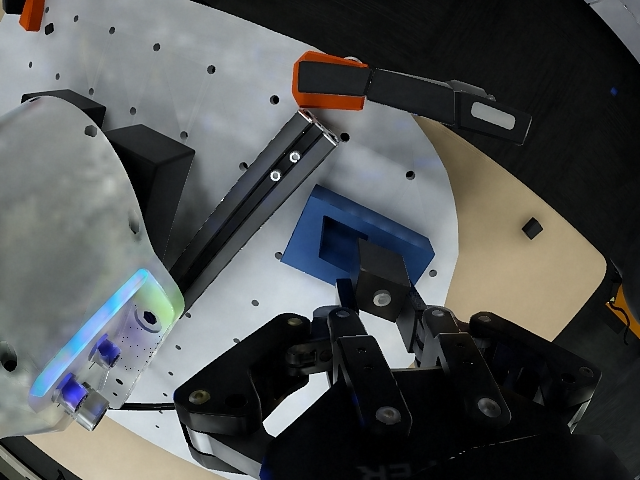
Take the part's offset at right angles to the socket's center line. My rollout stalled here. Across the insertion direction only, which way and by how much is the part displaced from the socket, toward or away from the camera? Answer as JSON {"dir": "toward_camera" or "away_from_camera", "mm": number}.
{"dir": "away_from_camera", "mm": 7}

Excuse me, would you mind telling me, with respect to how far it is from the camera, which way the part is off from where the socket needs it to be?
Too far from the camera

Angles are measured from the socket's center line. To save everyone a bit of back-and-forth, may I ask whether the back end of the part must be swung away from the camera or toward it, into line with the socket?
Toward

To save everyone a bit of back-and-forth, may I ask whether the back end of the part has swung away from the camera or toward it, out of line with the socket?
Away

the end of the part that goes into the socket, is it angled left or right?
left

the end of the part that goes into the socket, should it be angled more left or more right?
right

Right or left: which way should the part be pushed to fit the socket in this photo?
It should be pushed to the left.
